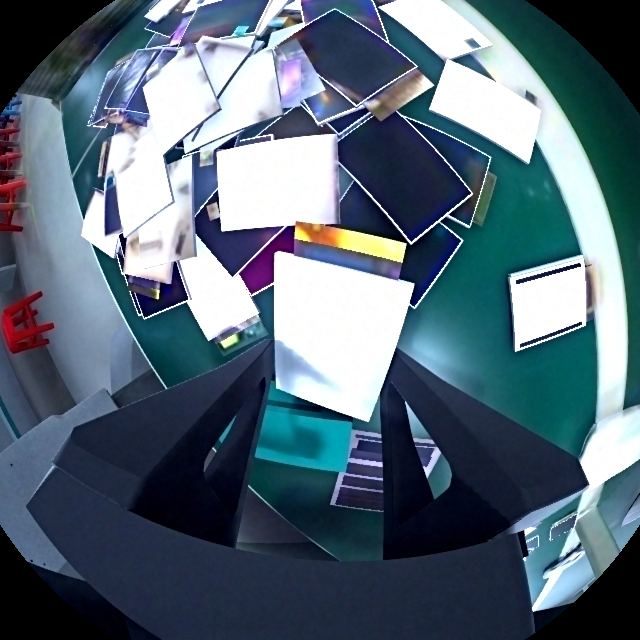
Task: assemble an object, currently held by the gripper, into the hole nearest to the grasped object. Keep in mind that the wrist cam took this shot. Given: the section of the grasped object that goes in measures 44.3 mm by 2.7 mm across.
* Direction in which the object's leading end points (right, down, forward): [-0.09, 0.83, 0.55]
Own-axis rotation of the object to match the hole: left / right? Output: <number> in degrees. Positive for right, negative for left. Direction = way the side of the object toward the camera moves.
12
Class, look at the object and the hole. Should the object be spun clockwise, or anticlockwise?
anticlockwise
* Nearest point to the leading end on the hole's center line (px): (274, 389)
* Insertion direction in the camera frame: [0.03, 0.83, 0.55]
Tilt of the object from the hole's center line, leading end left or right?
Left
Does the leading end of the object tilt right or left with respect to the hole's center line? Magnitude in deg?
Left, 7 degrees
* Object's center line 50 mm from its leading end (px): (336, 305)
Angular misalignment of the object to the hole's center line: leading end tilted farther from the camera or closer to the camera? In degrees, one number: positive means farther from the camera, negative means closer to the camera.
1
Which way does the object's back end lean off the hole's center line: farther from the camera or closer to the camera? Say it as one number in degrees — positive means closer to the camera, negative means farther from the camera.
1
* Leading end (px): (321, 403)
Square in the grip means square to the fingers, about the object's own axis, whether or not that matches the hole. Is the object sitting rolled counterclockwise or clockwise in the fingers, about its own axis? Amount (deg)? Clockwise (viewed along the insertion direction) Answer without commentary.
Clockwise, 19 degrees
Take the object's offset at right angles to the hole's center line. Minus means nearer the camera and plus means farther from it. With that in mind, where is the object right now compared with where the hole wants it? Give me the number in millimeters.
-11.7 mm
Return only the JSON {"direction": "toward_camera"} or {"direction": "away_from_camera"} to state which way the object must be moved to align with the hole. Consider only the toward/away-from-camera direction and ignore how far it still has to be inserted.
{"direction": "away_from_camera"}
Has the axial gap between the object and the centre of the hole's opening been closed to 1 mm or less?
No
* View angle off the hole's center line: 39 degrees
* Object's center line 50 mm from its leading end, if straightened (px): (318, 304)
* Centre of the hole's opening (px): (277, 403)
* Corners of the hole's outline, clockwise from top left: (238, 394), (322, 407), (321, 412), (235, 398)
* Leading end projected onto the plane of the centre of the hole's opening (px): (322, 417)
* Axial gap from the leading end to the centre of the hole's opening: 10.6 mm
